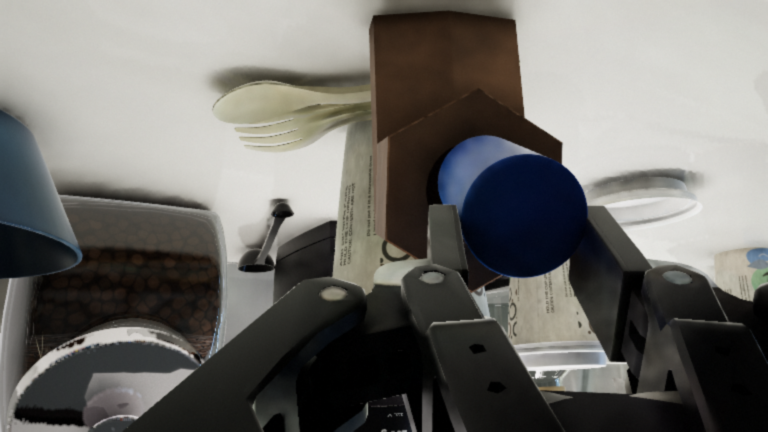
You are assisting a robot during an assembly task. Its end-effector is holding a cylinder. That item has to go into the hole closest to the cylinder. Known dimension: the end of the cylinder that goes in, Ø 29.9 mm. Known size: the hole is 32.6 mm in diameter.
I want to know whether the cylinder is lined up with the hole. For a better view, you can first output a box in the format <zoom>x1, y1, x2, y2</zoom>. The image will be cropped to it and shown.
<zoom>350, 100, 600, 350</zoom>
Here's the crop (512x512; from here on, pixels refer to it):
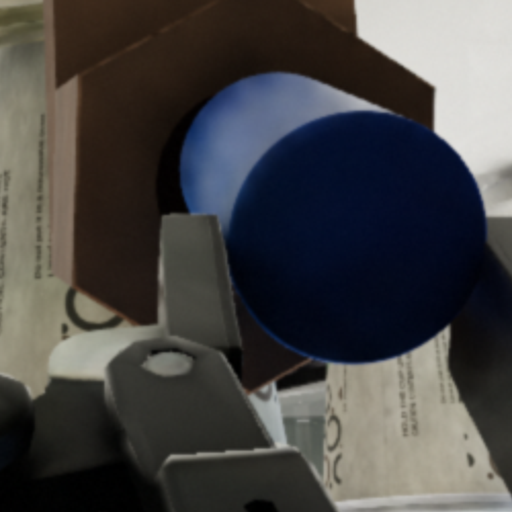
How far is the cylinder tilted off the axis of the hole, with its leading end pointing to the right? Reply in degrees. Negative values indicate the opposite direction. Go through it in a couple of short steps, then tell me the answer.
Leading end at (274, 167)
50 mm back along its center line: (339, 226)
If it were straight, that would be at (378, 162)
The difference has a component of 36.7 px to the left
At about 8.06 px/mm, that's 36.7 / 8.06 = 4.6 mm
Its rear end leans asin(4.6 / 50) = 5° that way, so its leading end points to the right
Answer: 5
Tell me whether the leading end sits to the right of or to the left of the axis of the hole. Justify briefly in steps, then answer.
Leading end at (274, 167), hole at (256, 186)
Gap along the axis ≈ 5.4 mm
Pushed straight in, it lands at (266, 168)
Its miss has a component of 9.2 px to the right
Scale that way ≈ 6.11 px/mm
Offset = 9.2 / 6.11 = 1.5 mm
Answer: Right
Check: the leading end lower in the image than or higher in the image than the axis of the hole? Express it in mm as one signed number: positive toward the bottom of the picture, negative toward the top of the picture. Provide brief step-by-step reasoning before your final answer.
Leading end at (274, 167), hole at (256, 186)
Gap along the axis ≈ 5.4 mm
Pushed straight in, it lands at (266, 168)
Its miss has a component of 18.0 px toward the top of the picture
Scale that way ≈ 6.24 px/mm
Offset = 18.0 / 6.24 = 2.9 mm
Answer: -2.9
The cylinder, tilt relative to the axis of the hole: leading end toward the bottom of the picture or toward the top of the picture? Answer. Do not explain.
Up
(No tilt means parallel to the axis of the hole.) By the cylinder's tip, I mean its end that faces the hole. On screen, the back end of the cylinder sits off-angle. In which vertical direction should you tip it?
Up
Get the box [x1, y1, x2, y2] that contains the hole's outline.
[156, 84, 355, 287]
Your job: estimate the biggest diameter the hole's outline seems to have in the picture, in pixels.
203 px
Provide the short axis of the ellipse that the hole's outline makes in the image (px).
198 px
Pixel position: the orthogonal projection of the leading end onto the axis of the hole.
(264, 186)
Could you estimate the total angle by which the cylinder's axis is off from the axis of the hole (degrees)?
10°
